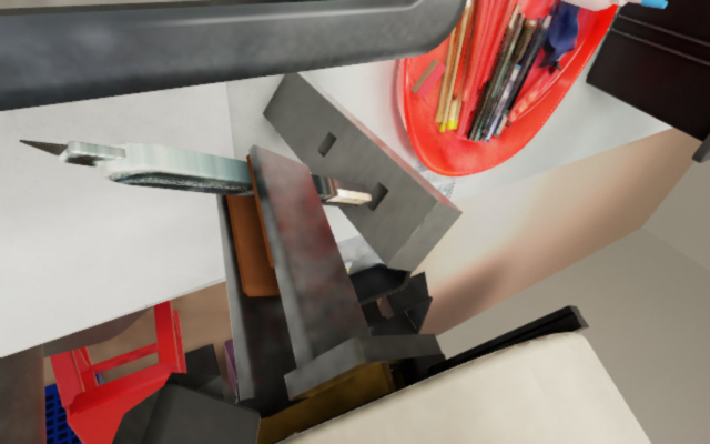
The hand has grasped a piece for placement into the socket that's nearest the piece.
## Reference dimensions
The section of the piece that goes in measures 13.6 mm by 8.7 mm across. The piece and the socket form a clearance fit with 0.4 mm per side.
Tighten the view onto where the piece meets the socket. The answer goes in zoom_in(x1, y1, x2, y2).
zoom_in(290, 140, 420, 270)
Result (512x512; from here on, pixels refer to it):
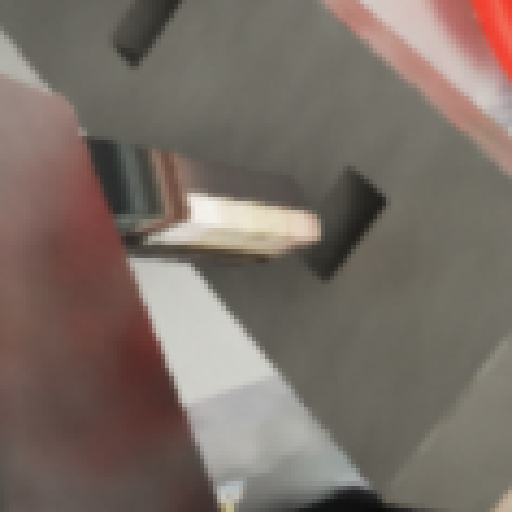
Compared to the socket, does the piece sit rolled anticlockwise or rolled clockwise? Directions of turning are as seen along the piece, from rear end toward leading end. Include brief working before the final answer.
Across its leading end, its midline runs from x=272, y=198 to x=286, y=255
Matched to the socket, that would run from x=261, y=209 to x=298, y=245
So it's rolled about 33° clockwise
Final answer: clockwise
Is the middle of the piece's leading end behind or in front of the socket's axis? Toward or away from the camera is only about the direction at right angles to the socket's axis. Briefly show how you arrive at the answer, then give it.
Leading end at x=279, y=227, socket at x=338, y=223
Gap along the axis ≈ 2.2 mm
Pushed straight in, it lands at x=289, y=230
Its miss has a component of 43.3 px away from the viewer
Scale that way ≈ 5.42 px/mm
Offset = 43.3 / 5.42 = 8.0 mm
Final answer: behind
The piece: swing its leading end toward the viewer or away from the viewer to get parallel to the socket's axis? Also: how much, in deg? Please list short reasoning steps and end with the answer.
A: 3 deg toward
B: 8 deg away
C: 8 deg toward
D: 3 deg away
Leading end at x=279, y=227
30 mm back along its center line: x=139, y=206
If it were straight, that would be at x=124, y=171
The difference has a component of 22.9 px toward the viewer
At about 5.39 px/mm, that's 22.9 / 5.39 = 4.2 mm
Its rear end leans asin(4.2 / 30) = 8° that way, so its leading end points away from the viewer
Final answer: C
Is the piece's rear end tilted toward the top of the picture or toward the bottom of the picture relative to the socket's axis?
down
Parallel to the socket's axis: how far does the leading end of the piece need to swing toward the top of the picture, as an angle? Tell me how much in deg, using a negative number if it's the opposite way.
-6
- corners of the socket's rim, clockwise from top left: x=350, y=161, x=389, y=201, x=326, y=286, x=290, y=245
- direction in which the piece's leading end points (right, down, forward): [0.59, 0.03, 0.81]
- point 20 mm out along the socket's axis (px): x=241, y=186
